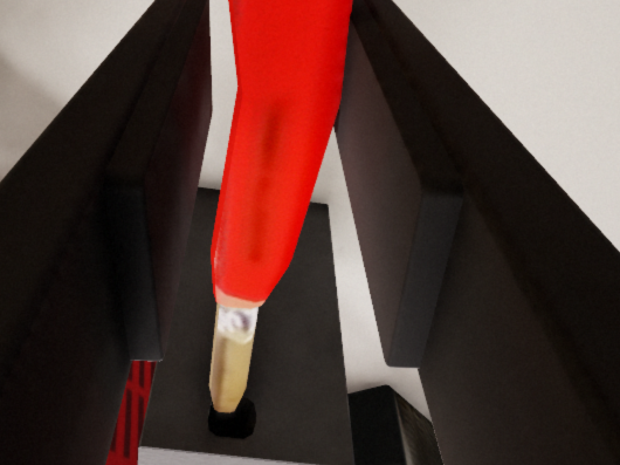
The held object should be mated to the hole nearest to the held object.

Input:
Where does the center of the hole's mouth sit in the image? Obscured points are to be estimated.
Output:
[232, 416]
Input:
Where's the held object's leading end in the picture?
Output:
[225, 403]
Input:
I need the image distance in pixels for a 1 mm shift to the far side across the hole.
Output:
5.0
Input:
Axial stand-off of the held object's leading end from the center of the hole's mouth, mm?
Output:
1.1 mm
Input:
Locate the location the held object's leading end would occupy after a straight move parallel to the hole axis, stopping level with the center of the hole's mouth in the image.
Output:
[224, 405]
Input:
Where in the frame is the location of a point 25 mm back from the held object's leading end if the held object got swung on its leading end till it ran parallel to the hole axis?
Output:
[237, 356]
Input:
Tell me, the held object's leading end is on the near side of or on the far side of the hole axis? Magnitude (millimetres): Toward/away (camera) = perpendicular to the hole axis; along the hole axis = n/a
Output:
1.5 mm to the far side
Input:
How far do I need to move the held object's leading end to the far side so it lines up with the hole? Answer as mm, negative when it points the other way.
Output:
-1.5
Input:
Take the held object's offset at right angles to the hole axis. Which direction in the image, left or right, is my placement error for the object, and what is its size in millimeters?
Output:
Left, 2.5 mm
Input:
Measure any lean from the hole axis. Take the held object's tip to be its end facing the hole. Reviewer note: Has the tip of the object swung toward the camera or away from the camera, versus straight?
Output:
The tip has swung 6° toward the camera.
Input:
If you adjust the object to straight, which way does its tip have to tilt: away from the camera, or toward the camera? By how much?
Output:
Away from the camera, 6 degrees
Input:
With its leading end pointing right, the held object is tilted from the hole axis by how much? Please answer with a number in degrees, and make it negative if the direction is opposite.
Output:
5
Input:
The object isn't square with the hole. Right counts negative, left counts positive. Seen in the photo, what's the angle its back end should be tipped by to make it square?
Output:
-5°
